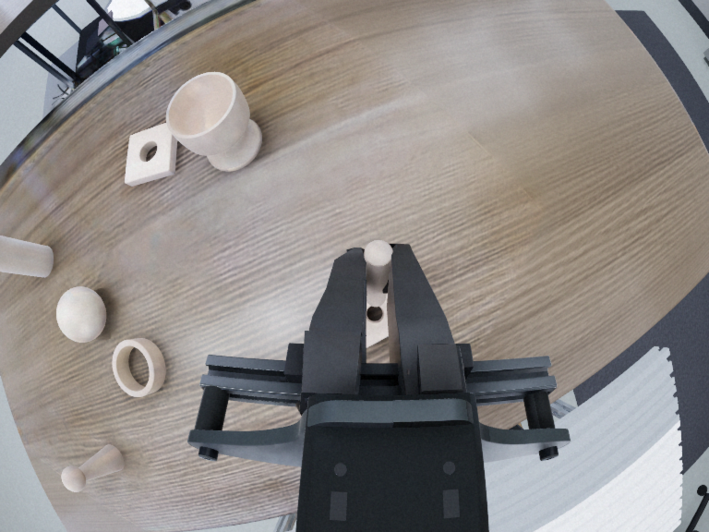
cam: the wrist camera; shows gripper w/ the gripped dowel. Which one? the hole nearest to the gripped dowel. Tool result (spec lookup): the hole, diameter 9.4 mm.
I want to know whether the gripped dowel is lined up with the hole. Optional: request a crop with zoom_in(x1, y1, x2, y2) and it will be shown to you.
zoom_in(340, 250, 440, 350)
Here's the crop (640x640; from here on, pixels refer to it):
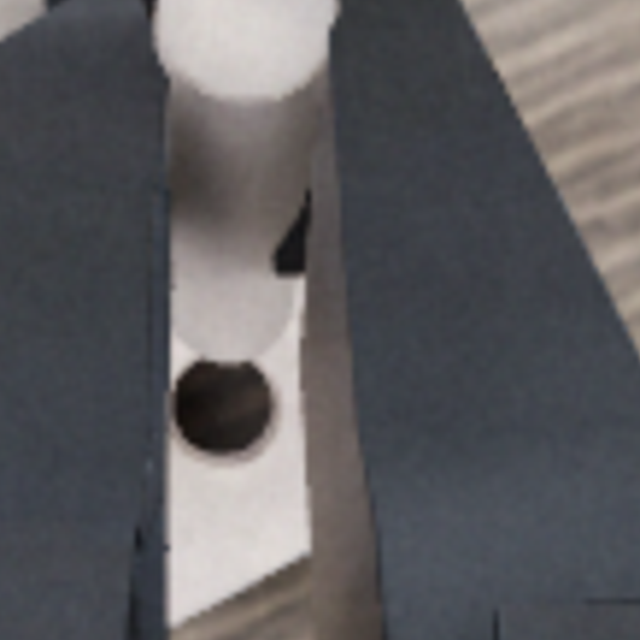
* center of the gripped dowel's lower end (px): (229, 302)
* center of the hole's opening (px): (223, 409)
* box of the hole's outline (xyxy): [165, 351, 281, 467]
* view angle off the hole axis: 2°
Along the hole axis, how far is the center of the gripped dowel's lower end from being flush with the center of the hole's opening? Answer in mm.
Unclear when looking along the axis: roughly 33 to 53 mm. A side view would settle it.
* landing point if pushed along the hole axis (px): (224, 308)
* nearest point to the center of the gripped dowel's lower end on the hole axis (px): (227, 427)
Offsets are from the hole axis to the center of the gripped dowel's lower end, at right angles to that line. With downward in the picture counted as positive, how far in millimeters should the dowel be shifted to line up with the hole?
+8.6 mm
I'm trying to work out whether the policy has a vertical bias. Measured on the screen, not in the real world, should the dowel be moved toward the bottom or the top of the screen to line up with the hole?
Bottom
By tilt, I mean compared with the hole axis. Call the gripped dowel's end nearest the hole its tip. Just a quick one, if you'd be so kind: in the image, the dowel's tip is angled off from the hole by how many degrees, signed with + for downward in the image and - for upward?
+16°
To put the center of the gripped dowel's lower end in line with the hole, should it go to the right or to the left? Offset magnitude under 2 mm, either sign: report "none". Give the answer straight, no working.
none
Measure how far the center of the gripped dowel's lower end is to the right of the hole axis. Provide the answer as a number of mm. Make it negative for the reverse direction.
0.1
